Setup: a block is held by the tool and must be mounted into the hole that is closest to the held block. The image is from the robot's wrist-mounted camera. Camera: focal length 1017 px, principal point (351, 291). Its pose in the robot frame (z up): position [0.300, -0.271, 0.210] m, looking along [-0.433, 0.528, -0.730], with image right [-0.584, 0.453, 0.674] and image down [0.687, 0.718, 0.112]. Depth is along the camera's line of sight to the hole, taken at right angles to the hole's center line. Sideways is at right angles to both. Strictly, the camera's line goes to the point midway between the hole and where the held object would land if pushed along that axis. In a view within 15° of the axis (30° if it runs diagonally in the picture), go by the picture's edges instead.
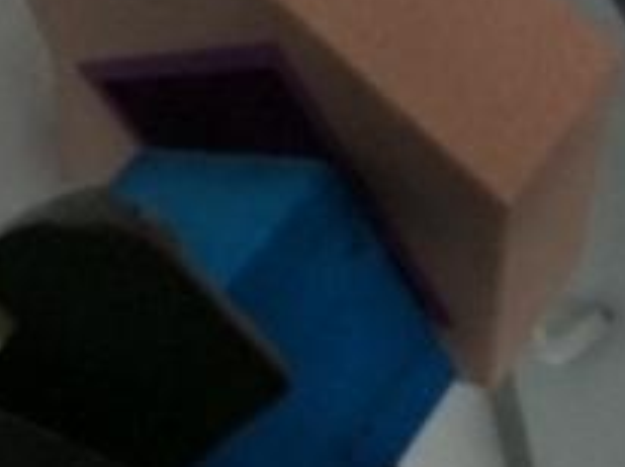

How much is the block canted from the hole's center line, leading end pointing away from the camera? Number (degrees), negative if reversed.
0

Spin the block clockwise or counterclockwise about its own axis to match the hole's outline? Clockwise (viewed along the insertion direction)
counterclockwise

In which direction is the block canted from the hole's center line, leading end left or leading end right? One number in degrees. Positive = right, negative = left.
-1

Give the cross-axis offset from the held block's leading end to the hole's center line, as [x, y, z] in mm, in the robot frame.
[0.5, -12.0, -3.5]

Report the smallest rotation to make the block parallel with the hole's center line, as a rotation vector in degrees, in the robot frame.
[0, 1, 0]

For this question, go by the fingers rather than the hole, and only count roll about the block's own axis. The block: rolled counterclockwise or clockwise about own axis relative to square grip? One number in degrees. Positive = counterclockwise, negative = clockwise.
-14

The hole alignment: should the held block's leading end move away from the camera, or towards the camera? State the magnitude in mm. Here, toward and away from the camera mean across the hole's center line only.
towards, 3.2 mm

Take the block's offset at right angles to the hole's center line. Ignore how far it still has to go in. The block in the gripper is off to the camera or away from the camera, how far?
Away from the camera, 3.2 mm.

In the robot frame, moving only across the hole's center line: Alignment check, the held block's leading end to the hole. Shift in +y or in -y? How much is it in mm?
-y, 12.0 mm
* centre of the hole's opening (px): (260, 192)
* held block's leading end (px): (298, 258)
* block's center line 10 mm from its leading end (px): (264, 300)
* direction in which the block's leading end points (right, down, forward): [0.55, -0.72, 0.41]
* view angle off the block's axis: 66 deg
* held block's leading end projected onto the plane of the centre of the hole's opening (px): (309, 245)
